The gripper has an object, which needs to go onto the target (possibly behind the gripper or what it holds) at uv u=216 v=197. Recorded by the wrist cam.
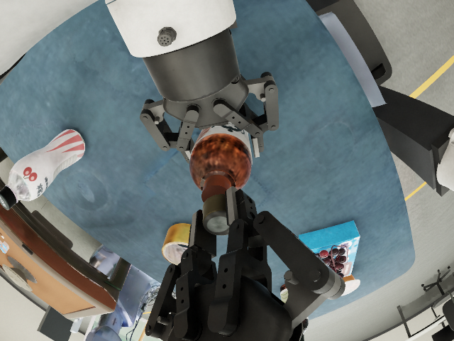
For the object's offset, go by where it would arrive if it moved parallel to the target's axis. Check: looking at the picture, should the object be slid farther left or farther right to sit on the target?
Farther left

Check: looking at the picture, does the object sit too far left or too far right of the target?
Too far right

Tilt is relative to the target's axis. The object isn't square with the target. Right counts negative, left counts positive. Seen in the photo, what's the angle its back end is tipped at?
-5°

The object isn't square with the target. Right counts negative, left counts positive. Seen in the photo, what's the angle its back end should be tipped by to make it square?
5°

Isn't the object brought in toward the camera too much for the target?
No

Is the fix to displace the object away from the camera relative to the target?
No
